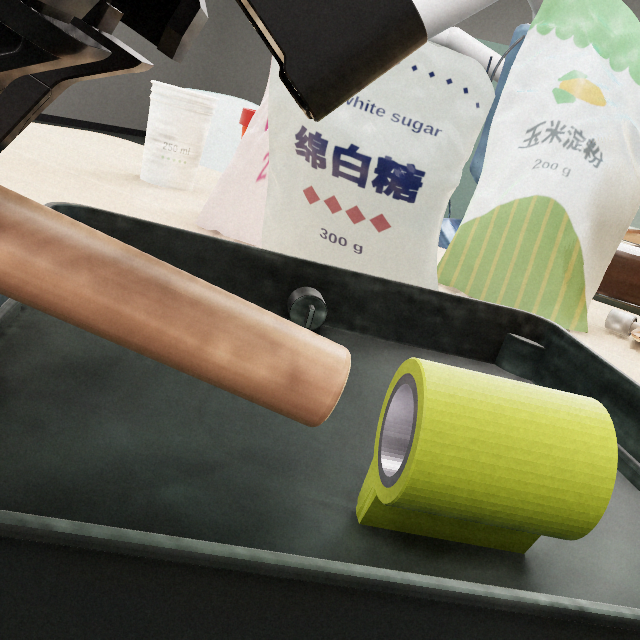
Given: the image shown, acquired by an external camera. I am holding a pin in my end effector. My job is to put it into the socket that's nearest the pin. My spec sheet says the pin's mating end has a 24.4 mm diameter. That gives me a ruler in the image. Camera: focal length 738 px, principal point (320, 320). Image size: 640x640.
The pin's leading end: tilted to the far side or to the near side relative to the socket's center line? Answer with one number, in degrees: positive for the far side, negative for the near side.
3
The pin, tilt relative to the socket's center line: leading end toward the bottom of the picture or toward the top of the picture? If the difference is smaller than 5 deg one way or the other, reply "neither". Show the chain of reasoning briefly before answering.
Leading end at (333, 389)
50 mm back along its center line: (166, 314)
If it were straight, that would be at (153, 350)
The difference has a component of 37.9 px toward the top of the picture
At about 3.77 px/mm, that's 37.9 / 3.77 = 10.1 mm
Its rear end leans asin(10.1 / 50) = 12° that way, so its leading end points toward the bottom of the picture
Answer: Down
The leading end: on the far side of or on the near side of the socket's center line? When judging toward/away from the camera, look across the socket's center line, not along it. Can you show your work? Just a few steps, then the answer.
Leading end at (333, 389), socket at (396, 429)
Gap along the axis ≈ 18.7 mm
Pushed straight in, it lands at (397, 403)
Its miss has a component of 4.6 px to the far side
Scale that way ≈ 1.04 px/mm
Offset = 4.6 / 1.04 = 4.4 mm
Answer: Far side
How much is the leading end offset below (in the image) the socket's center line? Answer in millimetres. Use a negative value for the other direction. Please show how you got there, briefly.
Leading end at (333, 389), socket at (396, 429)
Gap along the axis ≈ 18.7 mm
Pushed straight in, it lands at (397, 403)
Its miss has a component of 25.7 px toward the top of the picture
Scale that way ≈ 3.62 px/mm
Offset = 25.7 / 3.62 = 7.1 mm
Answer: -7.1
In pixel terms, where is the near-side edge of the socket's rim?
(410, 433)
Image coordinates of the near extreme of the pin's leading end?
(344, 391)
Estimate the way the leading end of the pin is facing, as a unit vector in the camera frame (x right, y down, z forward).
[0.89, 0.42, 0.19]
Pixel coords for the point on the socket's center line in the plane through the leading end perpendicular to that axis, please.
(331, 415)
